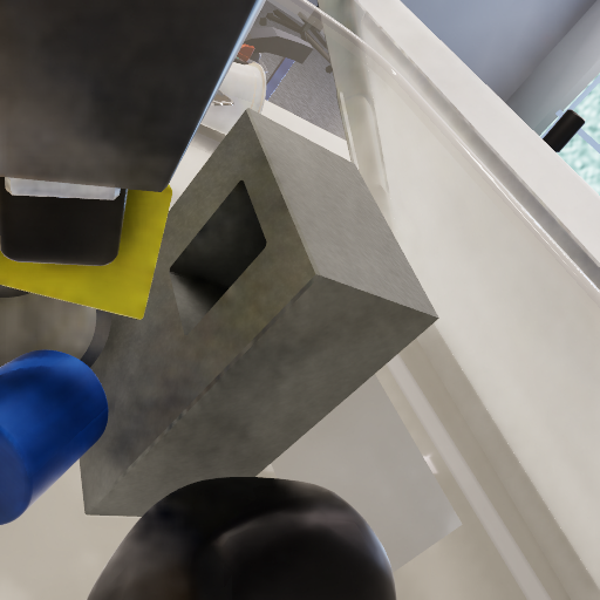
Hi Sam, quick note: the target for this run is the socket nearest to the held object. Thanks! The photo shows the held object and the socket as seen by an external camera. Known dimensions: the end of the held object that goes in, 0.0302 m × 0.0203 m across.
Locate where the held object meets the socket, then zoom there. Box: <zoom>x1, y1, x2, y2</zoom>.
<zoom>30, 60, 370, 400</zoom>
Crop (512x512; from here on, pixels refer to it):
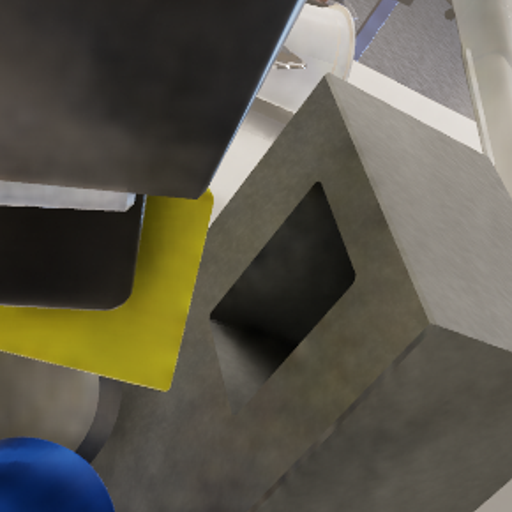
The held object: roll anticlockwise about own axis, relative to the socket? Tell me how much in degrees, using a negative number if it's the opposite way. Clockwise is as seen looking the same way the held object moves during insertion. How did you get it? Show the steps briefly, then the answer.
Across its leading end, its midline runs from [157, 357] to [200, 163]
Matched to the socket, that would run from [152, 339] to [206, 179]
So it's rolled about 16° anticlockwise
=> 16
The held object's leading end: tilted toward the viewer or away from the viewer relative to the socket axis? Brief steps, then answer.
If it were straight, the held object would be seen about 64° from end-on
It's seen about 75° from end-on
Its tail end leans 75 - 64 = 11° away from the viewer, so its leading end points toward the viewer
=> toward
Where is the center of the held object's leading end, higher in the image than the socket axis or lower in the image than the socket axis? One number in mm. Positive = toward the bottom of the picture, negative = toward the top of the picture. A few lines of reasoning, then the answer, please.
Leading end at [177, 265], socket at [275, 299]
Gap along the axis ≈ 16.3 mm
Pushed straight in, it lands at [273, 297]
Its miss has a component of 1.1 px toward the top of the picture
Scale that way ≈ 6.74 px/mm
Offset = 1.1 / 6.74 = 0.2 mm
=> -0.2
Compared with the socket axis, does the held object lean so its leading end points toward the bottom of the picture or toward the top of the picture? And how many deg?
12° up
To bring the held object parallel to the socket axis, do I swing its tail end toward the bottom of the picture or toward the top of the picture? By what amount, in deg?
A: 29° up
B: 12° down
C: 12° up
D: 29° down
C
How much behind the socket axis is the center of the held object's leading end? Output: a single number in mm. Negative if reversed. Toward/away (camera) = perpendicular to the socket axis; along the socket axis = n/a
0.7
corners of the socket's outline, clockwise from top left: [319, 177], [357, 278], [232, 418], [207, 316]
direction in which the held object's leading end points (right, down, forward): [0.88, 0.07, 0.47]
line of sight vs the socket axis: 58°
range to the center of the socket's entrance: 15.3 cm
